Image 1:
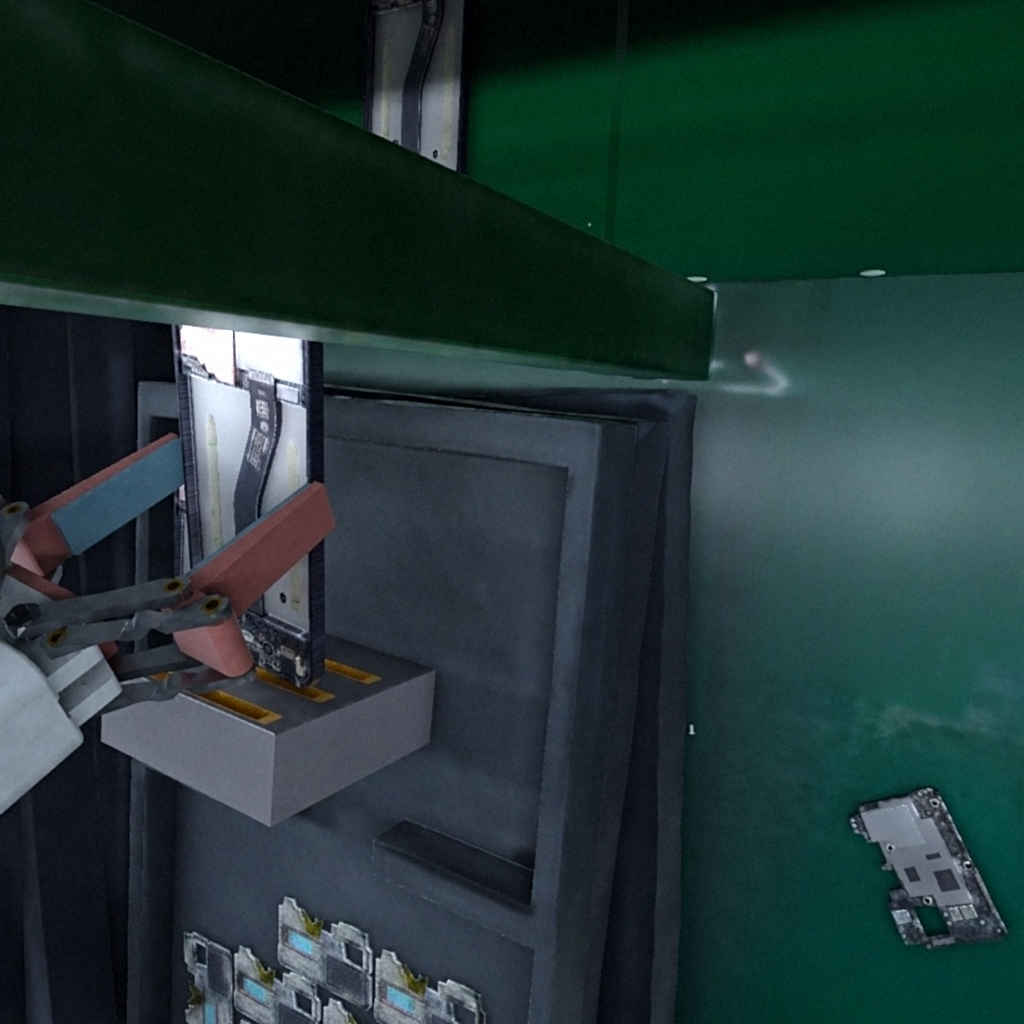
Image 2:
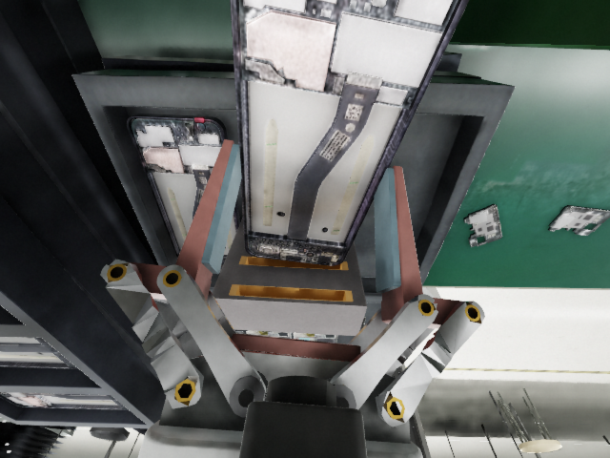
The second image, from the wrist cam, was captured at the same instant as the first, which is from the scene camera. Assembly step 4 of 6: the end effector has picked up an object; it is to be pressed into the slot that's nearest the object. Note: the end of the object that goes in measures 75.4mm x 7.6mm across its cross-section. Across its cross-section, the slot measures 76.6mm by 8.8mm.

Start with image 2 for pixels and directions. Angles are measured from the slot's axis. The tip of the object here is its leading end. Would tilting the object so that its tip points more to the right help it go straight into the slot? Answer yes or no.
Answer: yes
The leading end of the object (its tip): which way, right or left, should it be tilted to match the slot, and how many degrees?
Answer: Right, 6°
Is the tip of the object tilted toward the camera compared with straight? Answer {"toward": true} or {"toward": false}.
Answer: {"toward": false}
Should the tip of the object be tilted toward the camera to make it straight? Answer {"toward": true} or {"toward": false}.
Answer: {"toward": true}
